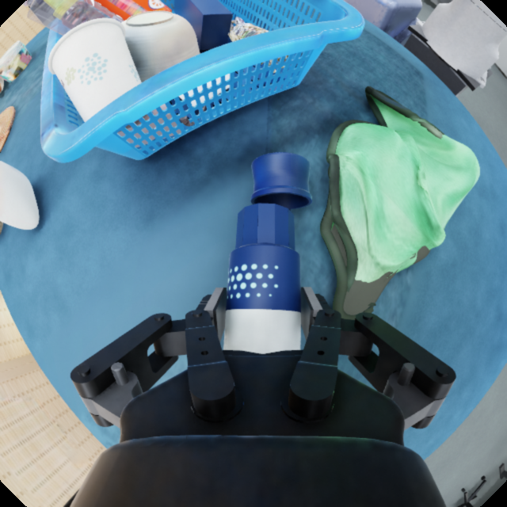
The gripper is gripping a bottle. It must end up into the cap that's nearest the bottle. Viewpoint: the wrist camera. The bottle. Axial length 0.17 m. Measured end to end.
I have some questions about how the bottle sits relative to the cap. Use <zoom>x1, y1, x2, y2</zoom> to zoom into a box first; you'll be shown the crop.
<zoom>150, 130, 390, 370</zoom>
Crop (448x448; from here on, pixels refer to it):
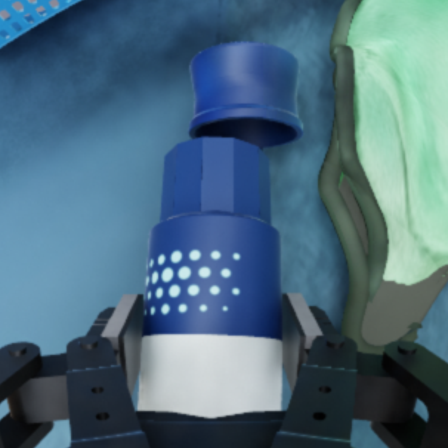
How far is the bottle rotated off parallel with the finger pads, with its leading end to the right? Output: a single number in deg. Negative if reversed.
2
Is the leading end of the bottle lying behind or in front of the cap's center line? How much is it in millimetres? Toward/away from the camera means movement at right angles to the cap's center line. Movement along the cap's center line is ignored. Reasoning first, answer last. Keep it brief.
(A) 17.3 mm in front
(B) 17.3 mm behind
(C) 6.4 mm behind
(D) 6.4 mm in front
Leading end at (216, 163), cap at (245, 135)
Gap along the axis ≈ 13.6 mm
Pushed straight in, it lands at (216, 130)
Its miss has a component of 4.4 px toward the viewer
Scale that way ≈ 0.69 px/mm
Offset = 4.4 / 0.69 = 6.4 mm
Answer: D
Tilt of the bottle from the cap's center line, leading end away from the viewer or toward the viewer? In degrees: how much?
away, 15°
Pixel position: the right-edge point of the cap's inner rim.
(297, 135)
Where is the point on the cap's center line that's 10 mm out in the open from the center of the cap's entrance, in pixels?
(246, 158)
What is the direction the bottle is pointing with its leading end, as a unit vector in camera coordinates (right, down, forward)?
[0.04, -0.94, 0.33]
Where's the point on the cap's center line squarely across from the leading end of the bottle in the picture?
(246, 166)
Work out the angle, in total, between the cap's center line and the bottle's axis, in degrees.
15°
